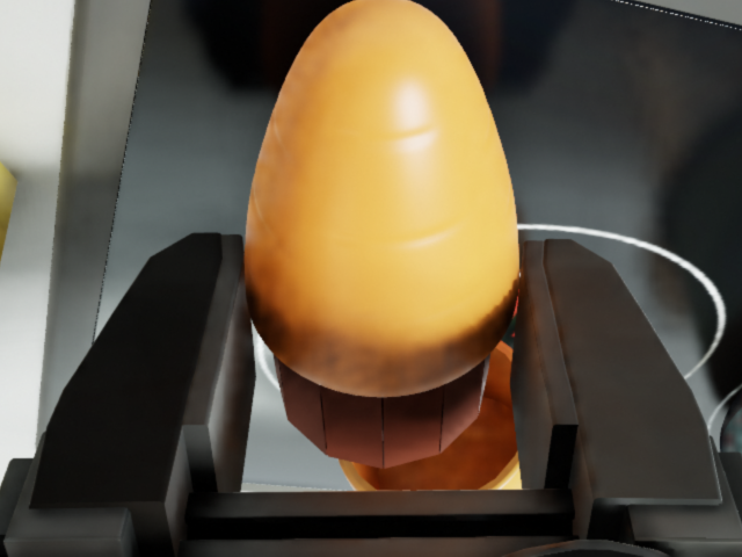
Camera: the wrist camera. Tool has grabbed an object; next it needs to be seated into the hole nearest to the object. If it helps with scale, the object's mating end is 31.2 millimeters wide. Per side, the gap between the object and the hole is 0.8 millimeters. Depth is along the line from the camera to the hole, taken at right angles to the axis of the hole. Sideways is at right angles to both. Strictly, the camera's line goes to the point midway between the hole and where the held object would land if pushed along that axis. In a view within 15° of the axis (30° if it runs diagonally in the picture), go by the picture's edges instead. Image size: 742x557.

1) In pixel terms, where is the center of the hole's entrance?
[433, 413]
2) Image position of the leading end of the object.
[382, 372]
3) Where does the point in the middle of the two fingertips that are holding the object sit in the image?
[383, 300]
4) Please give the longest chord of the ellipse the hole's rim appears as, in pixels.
190 px
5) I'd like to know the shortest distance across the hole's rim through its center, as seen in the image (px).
165 px
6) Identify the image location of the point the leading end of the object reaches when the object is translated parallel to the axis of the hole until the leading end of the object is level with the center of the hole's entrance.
[421, 452]
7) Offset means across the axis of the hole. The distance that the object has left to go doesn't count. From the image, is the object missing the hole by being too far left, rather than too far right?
Yes
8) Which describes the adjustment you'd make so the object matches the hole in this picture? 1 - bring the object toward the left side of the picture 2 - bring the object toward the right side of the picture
2
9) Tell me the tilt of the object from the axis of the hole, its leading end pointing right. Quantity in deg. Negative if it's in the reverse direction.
-13.3
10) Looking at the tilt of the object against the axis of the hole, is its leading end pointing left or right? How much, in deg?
Left, 13.3°
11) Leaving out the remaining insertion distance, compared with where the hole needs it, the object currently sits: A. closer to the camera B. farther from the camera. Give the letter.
A
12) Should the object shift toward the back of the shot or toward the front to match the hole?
Toward the back
